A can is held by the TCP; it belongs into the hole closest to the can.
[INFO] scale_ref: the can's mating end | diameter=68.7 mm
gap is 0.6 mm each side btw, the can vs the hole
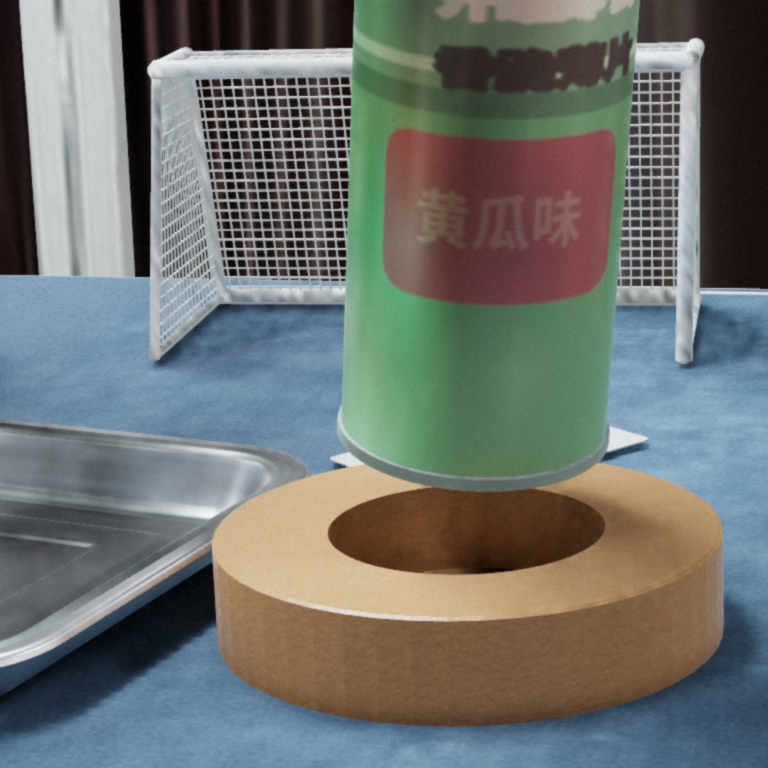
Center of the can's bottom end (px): (472, 432)
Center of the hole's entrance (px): (466, 527)
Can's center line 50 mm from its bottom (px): (483, 246)
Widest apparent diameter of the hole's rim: 277 px
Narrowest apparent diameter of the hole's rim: 89 px
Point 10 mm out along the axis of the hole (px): (464, 489)
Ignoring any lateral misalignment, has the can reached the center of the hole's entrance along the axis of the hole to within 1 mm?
No
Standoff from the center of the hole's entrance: 23 mm
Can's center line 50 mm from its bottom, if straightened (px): (466, 239)
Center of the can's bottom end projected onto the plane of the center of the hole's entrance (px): (475, 517)
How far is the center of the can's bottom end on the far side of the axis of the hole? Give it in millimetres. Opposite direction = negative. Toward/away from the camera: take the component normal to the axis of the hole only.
8
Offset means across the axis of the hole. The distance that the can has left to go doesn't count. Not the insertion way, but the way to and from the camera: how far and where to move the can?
8 mm closer to the camera
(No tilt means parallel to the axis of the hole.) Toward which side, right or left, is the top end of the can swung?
right
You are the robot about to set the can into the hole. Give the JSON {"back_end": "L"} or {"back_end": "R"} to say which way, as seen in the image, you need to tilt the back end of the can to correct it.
{"back_end": "L"}
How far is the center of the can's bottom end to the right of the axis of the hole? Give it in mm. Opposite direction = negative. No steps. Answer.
2
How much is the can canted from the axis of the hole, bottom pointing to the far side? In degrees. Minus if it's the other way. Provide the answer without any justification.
7.9
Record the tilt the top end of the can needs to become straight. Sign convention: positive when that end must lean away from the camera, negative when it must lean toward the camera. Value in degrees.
7.9°
